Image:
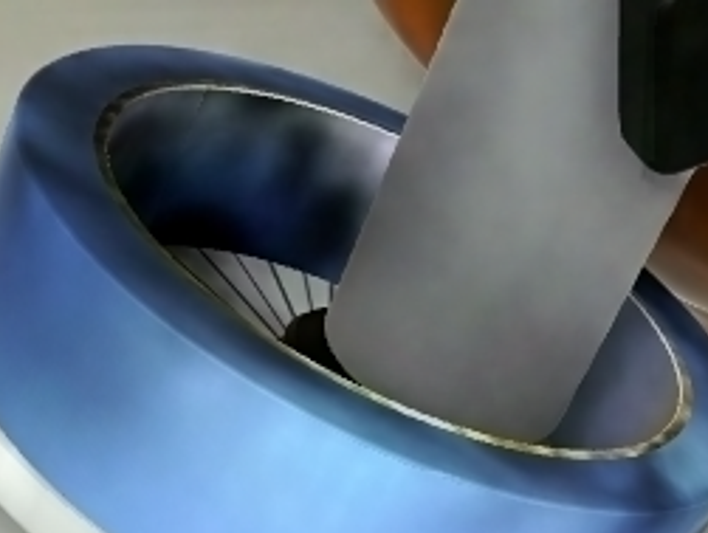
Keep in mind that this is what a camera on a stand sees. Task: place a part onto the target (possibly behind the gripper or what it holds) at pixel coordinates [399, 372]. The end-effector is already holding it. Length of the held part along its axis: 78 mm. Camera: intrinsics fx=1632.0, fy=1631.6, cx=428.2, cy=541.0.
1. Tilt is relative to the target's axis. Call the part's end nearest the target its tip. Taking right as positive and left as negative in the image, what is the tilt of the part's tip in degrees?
3°
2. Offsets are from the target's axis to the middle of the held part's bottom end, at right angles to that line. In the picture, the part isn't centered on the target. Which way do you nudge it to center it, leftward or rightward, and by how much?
Leftward, 4.5 mm
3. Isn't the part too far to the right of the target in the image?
Yes
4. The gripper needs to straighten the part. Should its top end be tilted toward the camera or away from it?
away
